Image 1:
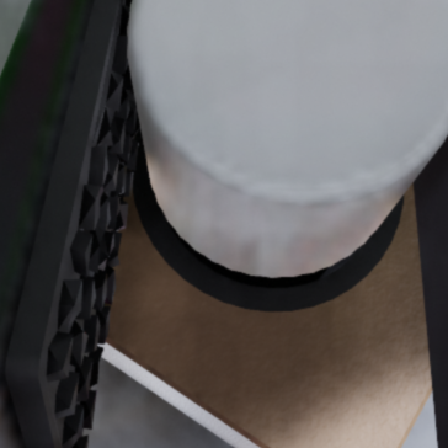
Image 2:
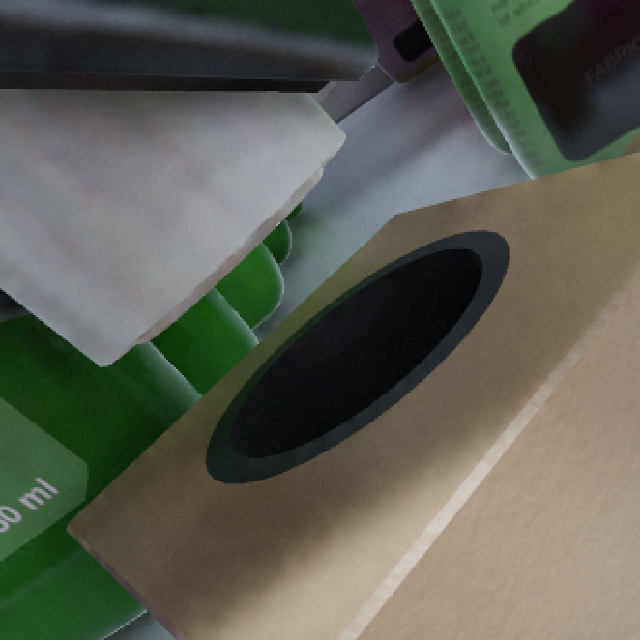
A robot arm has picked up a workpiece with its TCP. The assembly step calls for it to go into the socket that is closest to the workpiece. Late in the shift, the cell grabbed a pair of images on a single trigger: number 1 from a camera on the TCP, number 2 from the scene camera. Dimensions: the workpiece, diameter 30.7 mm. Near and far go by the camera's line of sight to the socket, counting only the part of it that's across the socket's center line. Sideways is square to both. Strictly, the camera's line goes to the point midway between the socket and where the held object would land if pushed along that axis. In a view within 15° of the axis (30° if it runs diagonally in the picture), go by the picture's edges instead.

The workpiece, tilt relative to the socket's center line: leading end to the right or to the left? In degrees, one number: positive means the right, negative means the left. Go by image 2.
5

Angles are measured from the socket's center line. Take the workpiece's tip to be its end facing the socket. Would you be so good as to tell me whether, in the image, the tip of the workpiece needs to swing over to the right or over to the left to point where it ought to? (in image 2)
It needs to swing 5° over to the left.

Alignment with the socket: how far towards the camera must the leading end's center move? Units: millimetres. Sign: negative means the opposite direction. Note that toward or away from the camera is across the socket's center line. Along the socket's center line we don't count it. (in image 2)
0

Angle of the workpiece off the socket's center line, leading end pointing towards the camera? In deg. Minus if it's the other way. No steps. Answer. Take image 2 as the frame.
5

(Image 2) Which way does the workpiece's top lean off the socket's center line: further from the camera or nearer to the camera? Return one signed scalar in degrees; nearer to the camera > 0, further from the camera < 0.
-5
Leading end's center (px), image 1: (274, 155)
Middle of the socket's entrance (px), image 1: (272, 172)
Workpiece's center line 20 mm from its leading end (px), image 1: (289, 92)
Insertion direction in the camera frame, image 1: [-0.20, 0.27, 0.94]
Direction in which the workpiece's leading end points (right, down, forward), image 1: [-0.08, 0.28, 0.96]
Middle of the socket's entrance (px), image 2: (354, 344)
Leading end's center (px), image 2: (234, 255)
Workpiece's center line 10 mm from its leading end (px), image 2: (140, 167)
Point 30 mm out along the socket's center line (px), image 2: (116, 69)
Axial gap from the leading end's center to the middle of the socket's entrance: 14 mm
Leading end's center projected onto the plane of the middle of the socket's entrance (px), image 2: (331, 363)
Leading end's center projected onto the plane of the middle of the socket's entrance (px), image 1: (255, 184)
